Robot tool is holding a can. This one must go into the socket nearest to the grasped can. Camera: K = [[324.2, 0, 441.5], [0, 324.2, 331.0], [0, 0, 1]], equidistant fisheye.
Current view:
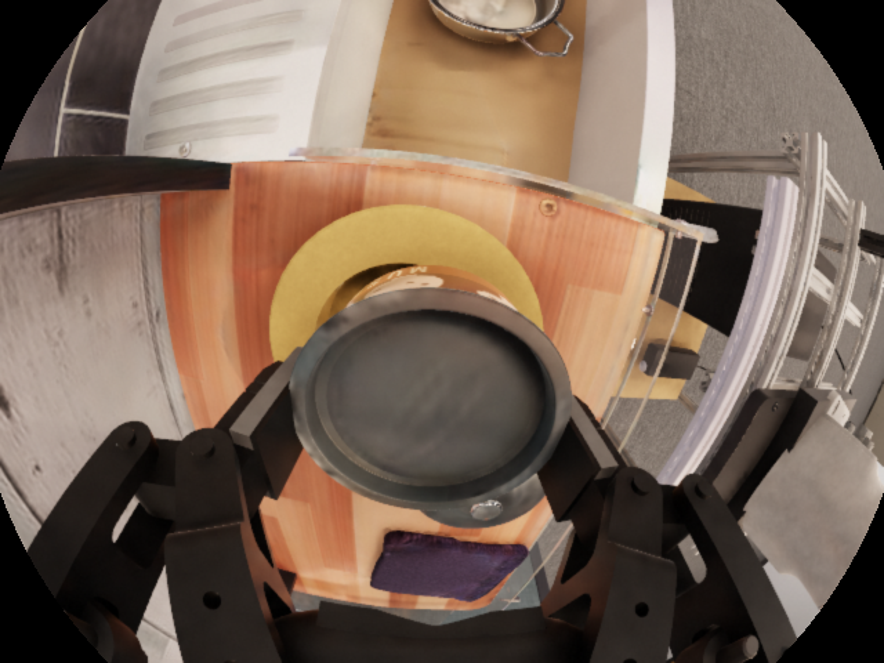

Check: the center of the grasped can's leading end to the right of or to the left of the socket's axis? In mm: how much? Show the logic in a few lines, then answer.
Leading end at [430, 362], socket at [402, 355]
Gap along the axis ≈ 14.8 mm
Pushed straight in, it lands at [430, 342]
Its miss has a component of 27.0 px to the right
Scale that way ≈ 2.83 px/mm
Offset = 27.0 / 2.83 = 9.5 mm
Answer: 9.5 mm right

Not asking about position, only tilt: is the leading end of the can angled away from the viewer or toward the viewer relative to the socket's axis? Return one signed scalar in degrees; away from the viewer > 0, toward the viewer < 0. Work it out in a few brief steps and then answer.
If it were straight, the can would be seen about 28° from end-on
It's seen about 31° from end-on
Its back end leans 31 - 28 = 3° away from the viewer, so its leading end points toward the viewer
Answer: -3

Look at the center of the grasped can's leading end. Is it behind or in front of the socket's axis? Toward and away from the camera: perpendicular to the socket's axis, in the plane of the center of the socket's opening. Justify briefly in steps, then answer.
Leading end at [430, 362], socket at [402, 355]
Gap along the axis ≈ 14.8 mm
Pushed straight in, it lands at [430, 342]
Its miss has a component of 15.0 px toward the viewer
Scale that way ≈ 2.56 px/mm
Offset = 15.0 / 2.56 = 5.9 mm
Answer: In front
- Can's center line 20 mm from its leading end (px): [429, 402]
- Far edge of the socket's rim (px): [396, 426]
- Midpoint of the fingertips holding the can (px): [427, 387]
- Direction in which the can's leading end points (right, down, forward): [-0.02, -0.42, 0.91]
